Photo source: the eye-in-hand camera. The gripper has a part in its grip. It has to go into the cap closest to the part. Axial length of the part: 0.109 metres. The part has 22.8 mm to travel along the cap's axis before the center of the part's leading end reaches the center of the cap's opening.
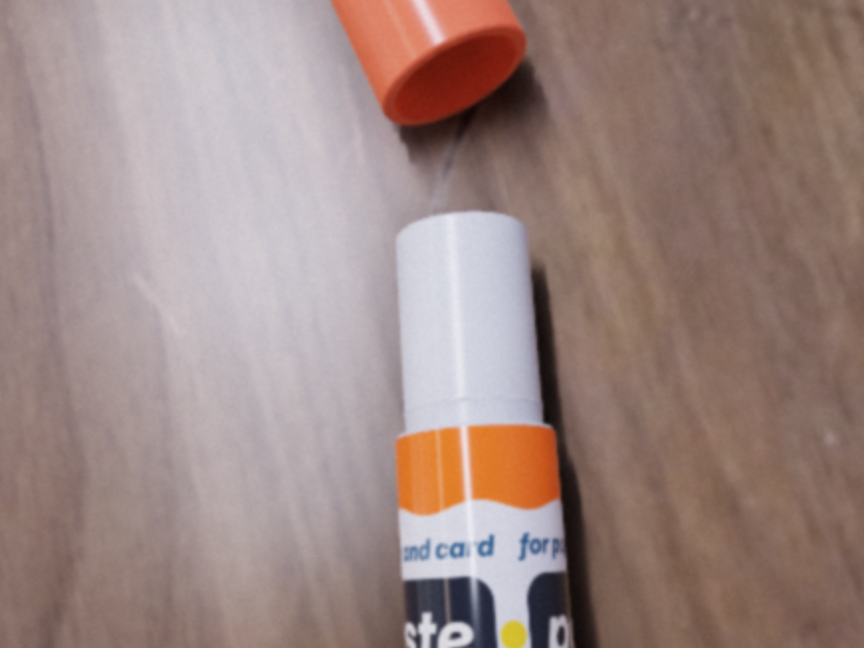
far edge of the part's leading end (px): [471, 256]
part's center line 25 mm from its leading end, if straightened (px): [530, 378]
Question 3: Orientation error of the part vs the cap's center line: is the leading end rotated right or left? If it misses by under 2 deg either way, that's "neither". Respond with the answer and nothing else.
right
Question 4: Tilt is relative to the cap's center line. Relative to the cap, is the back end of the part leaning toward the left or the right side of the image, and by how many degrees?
Toward the left side, 20 degrees
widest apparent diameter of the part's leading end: 132 px
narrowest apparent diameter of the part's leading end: 46 px
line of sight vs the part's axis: 70 deg
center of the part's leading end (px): [461, 236]
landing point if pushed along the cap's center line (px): [401, 112]
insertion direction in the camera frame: [-0.41, -0.90, 0.17]
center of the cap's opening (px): [455, 79]
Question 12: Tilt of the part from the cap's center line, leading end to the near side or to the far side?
far side
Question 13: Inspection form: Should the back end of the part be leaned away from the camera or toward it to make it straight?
The back end should be leaned 6° away from the camera.
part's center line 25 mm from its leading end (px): [471, 392]
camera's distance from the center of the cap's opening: 15.8 cm
